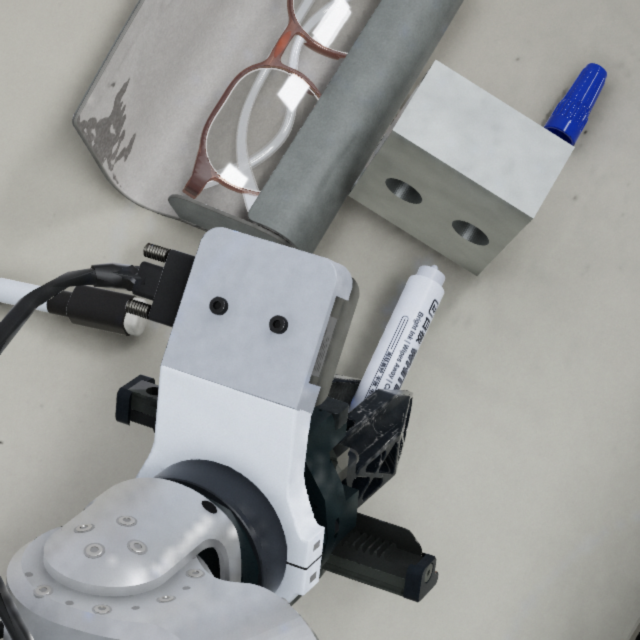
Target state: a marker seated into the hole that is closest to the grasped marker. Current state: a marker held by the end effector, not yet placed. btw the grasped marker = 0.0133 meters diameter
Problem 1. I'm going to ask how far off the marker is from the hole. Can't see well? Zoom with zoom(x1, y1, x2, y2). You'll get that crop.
zoom(300, 140, 580, 420)
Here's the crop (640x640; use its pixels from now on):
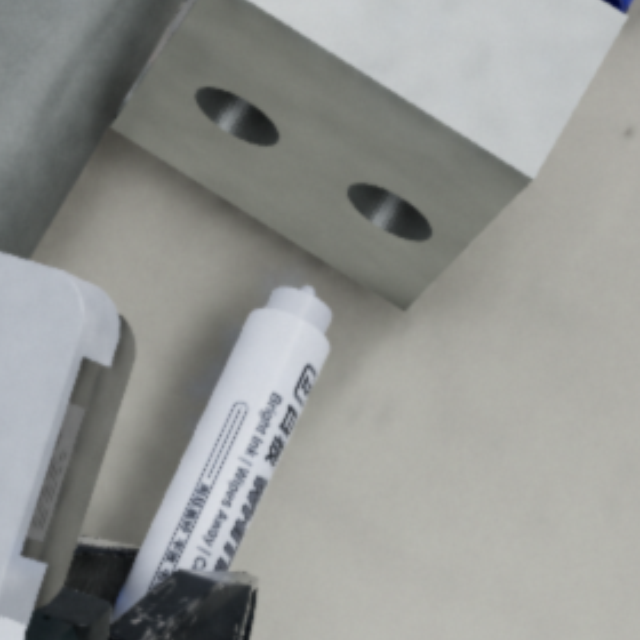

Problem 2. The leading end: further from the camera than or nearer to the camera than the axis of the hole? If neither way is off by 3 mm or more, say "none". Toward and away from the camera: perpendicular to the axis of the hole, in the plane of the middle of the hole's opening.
nearer

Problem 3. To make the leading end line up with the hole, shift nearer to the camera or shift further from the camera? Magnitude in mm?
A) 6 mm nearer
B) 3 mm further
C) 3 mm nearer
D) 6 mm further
D

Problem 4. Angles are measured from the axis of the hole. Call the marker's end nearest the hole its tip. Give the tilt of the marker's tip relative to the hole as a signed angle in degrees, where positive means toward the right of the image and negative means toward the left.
-5°

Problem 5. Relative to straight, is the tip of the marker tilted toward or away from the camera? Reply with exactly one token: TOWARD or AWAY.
AWAY

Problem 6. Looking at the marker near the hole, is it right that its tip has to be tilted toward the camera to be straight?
Yes

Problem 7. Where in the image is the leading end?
(310, 286)

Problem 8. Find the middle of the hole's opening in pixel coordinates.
(389, 212)

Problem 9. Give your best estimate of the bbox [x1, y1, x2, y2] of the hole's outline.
[347, 183, 432, 241]

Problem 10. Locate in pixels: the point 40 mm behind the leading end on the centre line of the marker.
(207, 509)

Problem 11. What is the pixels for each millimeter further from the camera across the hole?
2.5

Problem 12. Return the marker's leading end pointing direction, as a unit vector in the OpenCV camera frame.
[0.40, -0.84, 0.36]

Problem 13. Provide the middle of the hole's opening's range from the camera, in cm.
83.5 cm

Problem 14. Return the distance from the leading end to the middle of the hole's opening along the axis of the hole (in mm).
20 mm

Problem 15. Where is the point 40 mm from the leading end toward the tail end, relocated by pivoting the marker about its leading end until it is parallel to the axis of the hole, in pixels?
(183, 500)

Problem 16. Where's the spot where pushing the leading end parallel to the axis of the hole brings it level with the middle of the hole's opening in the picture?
(371, 183)

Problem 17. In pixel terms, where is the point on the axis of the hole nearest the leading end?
(328, 315)
